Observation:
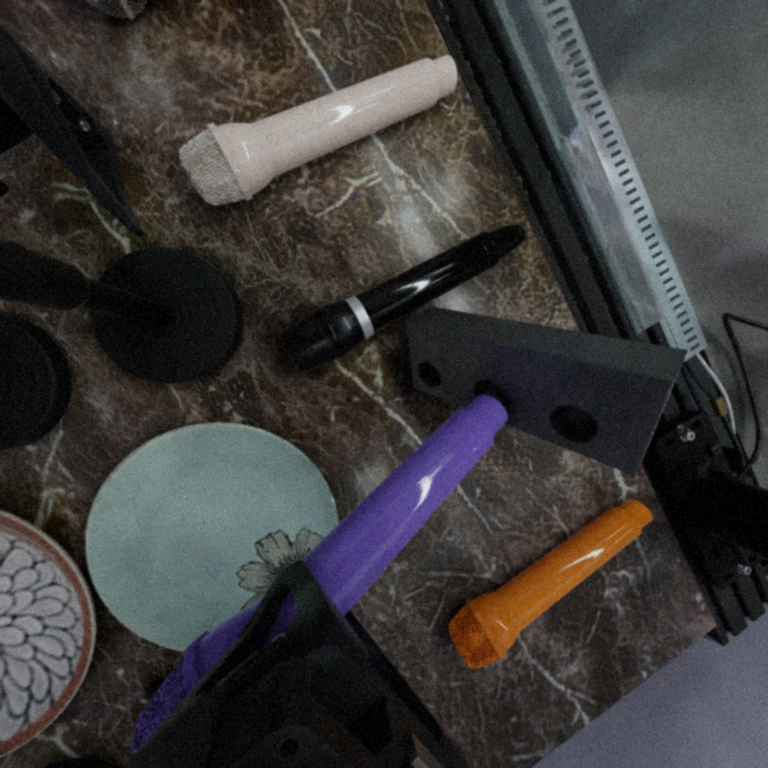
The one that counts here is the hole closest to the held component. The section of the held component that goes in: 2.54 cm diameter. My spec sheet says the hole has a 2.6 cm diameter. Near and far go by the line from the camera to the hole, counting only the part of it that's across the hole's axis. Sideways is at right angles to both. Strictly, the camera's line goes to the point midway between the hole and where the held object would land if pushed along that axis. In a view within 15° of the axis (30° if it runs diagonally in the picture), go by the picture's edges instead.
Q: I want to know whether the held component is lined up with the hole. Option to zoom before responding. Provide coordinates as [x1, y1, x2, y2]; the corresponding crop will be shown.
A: [380, 320, 560, 500]
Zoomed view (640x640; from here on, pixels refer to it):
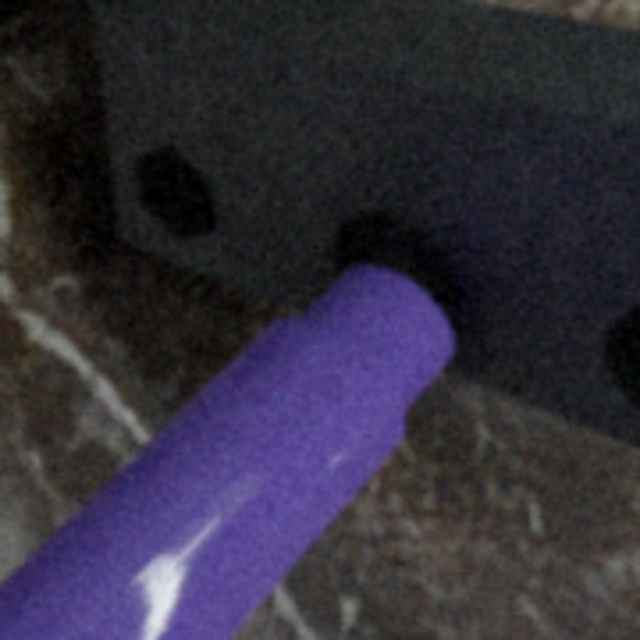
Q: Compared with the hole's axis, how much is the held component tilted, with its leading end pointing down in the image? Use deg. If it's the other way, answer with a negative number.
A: -1
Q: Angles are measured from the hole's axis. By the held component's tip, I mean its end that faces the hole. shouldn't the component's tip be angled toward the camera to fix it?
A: no
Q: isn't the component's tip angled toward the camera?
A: yes
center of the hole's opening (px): [390, 268]
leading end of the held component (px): [398, 313]
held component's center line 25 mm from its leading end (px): [318, 397]
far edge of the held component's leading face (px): [373, 336]
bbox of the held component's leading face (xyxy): [343, 261, 457, 364]
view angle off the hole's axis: 45°
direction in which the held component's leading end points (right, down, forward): [0.72, -0.59, 0.37]
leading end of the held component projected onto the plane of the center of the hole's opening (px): [419, 292]
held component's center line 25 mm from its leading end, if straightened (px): [327, 384]
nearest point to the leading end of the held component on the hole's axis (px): [368, 288]
